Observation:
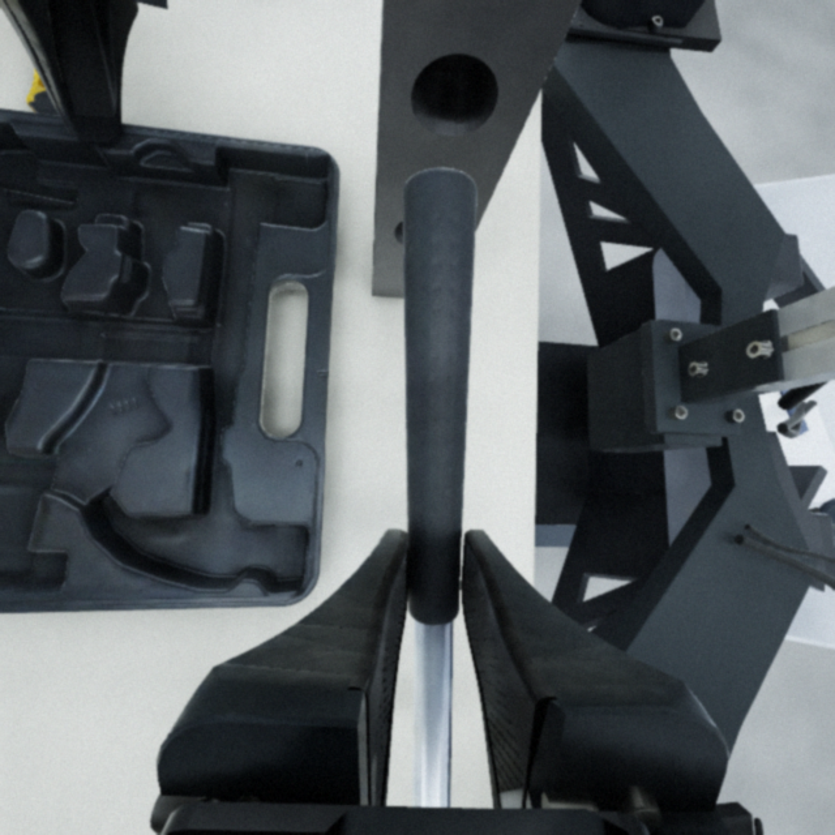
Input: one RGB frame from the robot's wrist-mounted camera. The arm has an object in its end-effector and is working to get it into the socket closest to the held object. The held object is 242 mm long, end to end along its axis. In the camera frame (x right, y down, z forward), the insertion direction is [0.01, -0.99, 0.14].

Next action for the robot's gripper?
Tilt the object's rear end 9.9° closer to the camera, pivoting on its leading end. Move the object 4.6 mm right and 2.9 mm farther from the camera. Then slide it straight in.
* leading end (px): (439, 186)
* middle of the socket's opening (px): (454, 99)
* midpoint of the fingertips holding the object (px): (435, 556)
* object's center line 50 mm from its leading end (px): (436, 353)
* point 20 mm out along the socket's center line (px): (454, 155)
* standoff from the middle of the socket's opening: 32.9 mm
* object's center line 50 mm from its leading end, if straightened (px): (439, 346)
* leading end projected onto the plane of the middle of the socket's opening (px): (439, 92)
